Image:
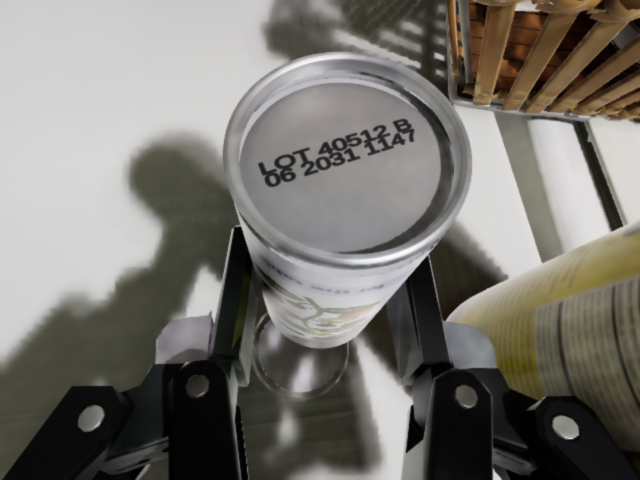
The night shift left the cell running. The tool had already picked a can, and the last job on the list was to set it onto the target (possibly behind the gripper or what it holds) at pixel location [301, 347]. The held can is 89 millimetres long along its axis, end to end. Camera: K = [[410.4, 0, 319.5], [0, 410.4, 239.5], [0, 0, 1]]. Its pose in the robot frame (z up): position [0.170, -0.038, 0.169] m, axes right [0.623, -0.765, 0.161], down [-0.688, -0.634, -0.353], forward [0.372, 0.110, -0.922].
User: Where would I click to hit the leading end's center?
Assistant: (320, 291)

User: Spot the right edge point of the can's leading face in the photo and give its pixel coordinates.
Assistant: (375, 292)

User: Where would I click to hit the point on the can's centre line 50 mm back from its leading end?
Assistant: (331, 240)

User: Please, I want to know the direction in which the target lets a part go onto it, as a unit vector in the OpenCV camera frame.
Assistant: [-0.16, 0.35, 0.92]

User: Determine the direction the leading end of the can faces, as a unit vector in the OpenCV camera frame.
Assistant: [-0.05, 0.37, 0.93]

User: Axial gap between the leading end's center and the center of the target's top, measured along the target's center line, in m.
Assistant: Hard to tell from nearly end-on: roughly 0.014 to 0.032 m. A side view would help.

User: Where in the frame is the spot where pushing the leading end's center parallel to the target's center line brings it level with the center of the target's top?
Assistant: (311, 305)

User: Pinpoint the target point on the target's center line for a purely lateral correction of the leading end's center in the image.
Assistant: (309, 339)

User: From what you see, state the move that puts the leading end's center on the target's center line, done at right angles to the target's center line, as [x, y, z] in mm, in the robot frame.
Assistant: [-15.8, -7.8, 0.0]

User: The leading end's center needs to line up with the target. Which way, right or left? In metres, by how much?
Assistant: left, 0.004 m

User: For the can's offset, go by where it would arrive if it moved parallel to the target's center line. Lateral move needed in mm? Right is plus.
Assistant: -4 mm

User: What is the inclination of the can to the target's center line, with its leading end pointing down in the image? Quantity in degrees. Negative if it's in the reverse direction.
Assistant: 1

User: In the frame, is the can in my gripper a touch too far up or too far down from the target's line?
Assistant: up

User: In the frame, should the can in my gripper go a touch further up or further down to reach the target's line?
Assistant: down

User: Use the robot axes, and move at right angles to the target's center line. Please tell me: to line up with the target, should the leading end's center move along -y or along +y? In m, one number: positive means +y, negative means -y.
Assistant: -0.008

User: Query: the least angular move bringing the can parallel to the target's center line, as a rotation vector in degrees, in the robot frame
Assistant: [5, 3, 0]

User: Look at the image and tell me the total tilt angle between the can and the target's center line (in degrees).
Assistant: 6°
